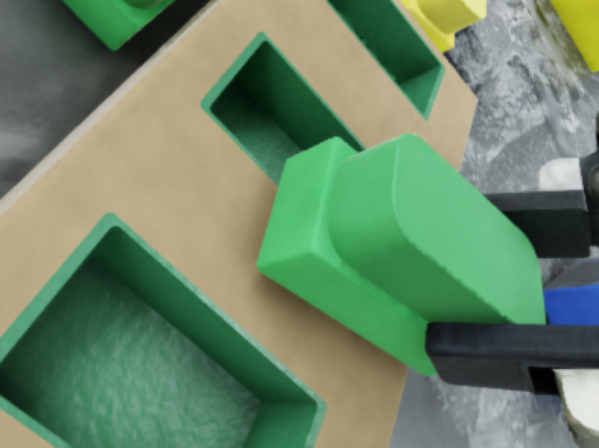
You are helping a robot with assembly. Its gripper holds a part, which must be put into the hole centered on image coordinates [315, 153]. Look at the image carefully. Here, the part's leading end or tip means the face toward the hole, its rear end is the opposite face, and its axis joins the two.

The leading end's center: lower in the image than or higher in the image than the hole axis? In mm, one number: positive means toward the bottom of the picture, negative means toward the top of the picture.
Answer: 32.7

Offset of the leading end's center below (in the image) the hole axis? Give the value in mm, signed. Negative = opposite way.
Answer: 32.7

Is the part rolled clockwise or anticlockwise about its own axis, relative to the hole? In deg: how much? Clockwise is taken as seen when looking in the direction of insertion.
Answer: Anticlockwise, 11°

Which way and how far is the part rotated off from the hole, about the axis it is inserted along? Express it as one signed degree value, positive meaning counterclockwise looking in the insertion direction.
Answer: +11°

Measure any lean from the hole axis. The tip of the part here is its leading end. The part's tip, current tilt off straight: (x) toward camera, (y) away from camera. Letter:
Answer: x

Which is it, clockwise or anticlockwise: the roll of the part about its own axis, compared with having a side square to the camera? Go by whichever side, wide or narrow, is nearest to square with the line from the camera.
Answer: Clockwise

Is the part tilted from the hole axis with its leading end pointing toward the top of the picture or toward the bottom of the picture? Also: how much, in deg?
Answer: Down, 3°

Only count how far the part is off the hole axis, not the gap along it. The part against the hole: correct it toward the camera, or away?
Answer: away
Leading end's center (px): [357, 268]
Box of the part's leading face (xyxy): [254, 156, 430, 377]
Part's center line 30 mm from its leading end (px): [454, 243]
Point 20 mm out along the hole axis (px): [367, 132]
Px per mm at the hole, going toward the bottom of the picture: 3.5
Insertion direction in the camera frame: [-0.67, 0.36, 0.65]
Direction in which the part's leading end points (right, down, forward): [-0.70, 0.40, 0.59]
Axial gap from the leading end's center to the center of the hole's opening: 4.0 mm
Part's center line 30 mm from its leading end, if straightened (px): [452, 251]
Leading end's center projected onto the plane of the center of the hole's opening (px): [346, 270]
